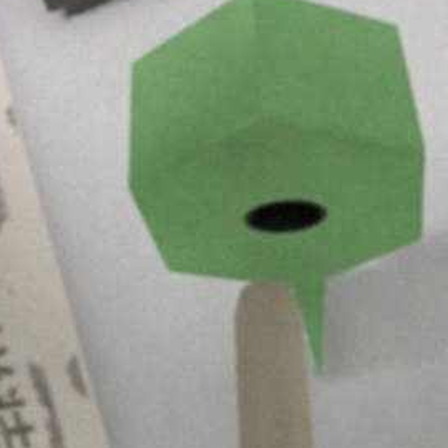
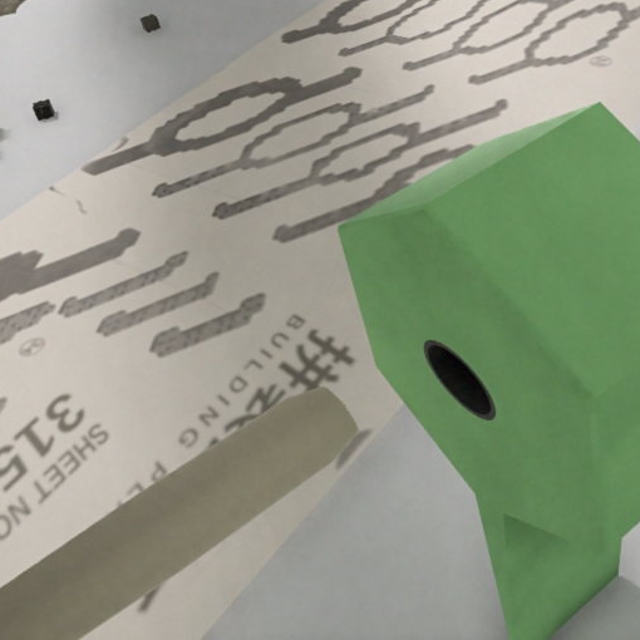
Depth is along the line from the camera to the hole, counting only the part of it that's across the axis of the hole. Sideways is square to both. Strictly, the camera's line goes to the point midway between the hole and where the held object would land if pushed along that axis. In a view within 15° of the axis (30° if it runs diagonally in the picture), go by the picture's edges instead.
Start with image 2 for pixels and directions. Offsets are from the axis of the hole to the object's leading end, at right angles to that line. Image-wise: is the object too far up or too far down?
Too far up

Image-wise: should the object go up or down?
Down

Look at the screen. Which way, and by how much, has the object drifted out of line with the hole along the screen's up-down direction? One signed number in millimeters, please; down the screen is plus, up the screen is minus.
-5.9 mm
